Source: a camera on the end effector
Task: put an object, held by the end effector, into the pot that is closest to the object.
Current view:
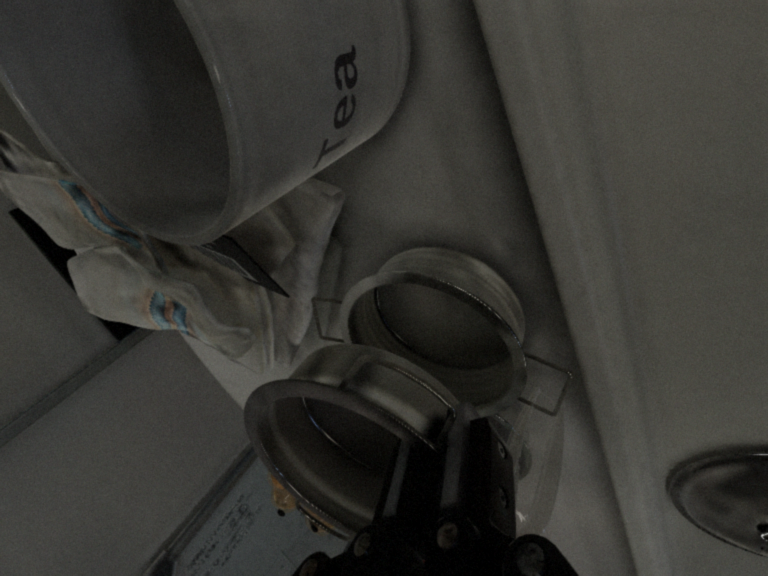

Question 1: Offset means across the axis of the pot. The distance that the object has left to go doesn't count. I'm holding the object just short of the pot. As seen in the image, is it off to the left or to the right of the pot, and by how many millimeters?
To the left, 4 mm

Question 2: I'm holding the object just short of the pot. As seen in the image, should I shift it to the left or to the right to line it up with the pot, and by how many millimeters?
To the right, 4 mm

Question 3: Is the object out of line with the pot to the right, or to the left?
left

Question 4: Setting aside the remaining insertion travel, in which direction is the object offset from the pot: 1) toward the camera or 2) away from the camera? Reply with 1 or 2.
2

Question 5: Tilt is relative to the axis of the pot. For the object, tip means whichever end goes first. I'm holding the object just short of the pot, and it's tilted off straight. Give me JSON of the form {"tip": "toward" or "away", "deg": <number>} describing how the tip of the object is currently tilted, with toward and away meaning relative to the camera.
{"tip": "away", "deg": 6}
